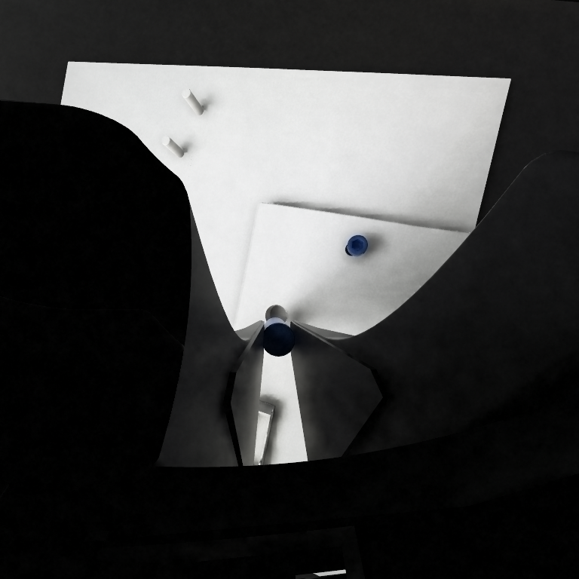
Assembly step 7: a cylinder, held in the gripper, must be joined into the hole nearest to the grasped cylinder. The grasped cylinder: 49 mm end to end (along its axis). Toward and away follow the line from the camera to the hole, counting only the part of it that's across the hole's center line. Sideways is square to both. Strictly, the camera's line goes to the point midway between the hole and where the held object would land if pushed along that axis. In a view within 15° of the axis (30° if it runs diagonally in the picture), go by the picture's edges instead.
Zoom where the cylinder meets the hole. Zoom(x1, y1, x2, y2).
zoom(200, 290, 310, 400)
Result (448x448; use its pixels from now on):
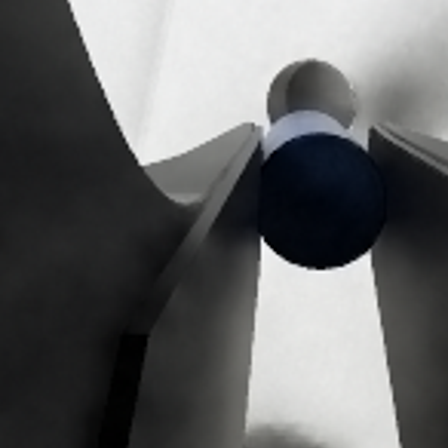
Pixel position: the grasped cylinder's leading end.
(308, 157)
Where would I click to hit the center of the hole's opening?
(310, 105)
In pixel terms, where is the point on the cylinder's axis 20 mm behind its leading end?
(312, 171)
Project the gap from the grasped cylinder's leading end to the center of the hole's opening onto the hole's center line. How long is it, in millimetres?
13 mm
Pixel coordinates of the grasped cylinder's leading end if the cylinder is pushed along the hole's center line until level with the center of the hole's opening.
(325, 145)
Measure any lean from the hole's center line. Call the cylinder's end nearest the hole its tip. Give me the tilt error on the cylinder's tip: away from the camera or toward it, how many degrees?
Away from the camera, 15.6°
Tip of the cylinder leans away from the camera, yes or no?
Yes
